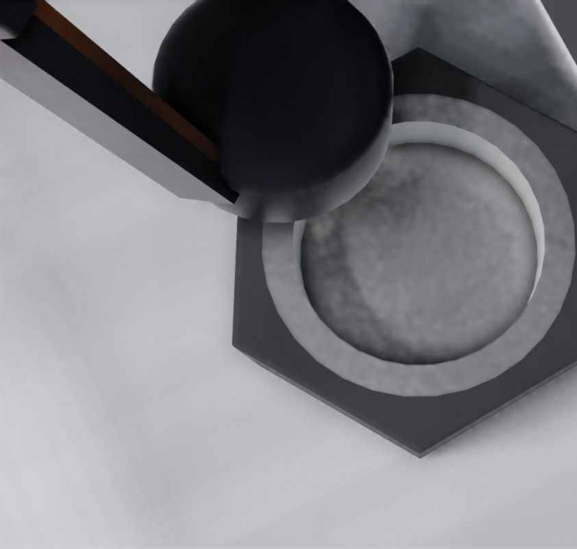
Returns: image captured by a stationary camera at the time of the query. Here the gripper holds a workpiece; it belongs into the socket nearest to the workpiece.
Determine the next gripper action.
Tilt the workpiece's upper end 4.5° left and 3.8° toward the camera, pivoting on its bottom. Shift the workpiece 21.1 mm right and 28.9 mm toward the camera. Then slide it straight in.
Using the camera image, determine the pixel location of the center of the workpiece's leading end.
[280, 121]
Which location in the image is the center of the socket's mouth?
[419, 239]
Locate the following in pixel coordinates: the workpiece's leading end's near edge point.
[303, 223]
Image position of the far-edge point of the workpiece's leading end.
[259, 26]
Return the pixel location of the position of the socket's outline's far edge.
[389, 124]
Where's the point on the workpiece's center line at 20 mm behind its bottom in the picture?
[271, 70]
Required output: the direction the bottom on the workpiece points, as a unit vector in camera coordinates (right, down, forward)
[-0.08, 0.30, 0.95]
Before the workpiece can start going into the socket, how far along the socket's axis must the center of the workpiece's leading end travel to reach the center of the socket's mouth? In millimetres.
Can't tell exactly when looking along the axis: roughly 0 to 10 mm. A look from the side would settle it.
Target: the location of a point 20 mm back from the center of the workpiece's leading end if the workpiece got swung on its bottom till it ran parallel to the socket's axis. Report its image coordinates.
[264, 78]
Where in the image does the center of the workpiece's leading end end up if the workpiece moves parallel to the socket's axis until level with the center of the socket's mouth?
[283, 129]
